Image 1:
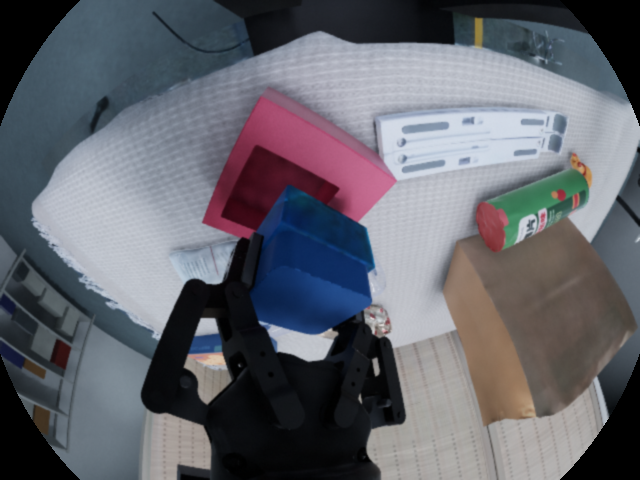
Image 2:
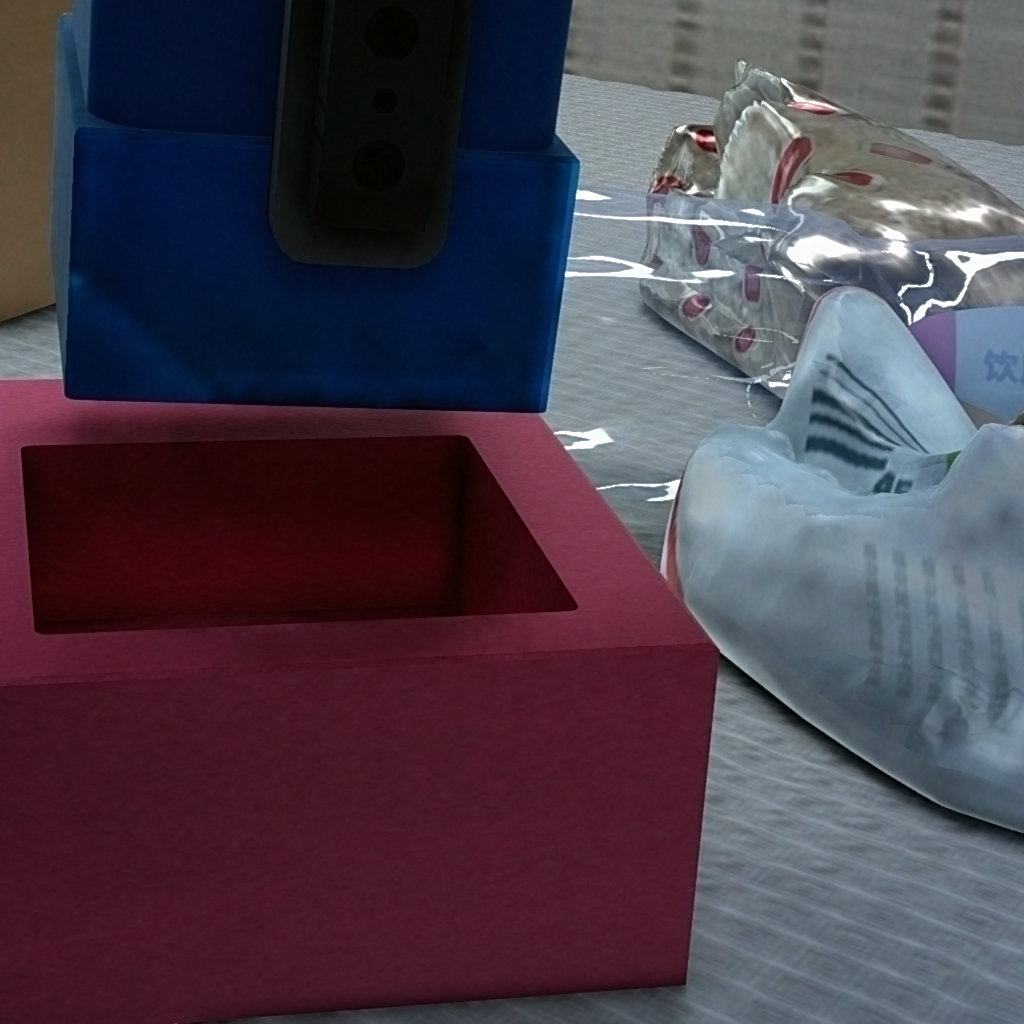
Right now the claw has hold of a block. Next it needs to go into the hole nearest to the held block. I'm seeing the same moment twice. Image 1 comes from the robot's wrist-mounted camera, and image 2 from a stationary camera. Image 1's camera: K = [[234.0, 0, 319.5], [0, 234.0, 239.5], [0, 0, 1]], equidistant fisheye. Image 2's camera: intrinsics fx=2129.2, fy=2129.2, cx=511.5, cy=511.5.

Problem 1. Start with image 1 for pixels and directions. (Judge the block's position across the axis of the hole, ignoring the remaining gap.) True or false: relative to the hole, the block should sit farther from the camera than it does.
False
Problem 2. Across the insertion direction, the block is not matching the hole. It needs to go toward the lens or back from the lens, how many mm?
Toward the lens, 16.0 mm.
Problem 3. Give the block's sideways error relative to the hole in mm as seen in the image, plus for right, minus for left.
+20.1 mm
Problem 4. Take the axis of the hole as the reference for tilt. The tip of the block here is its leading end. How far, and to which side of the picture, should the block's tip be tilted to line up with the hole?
5° to the left
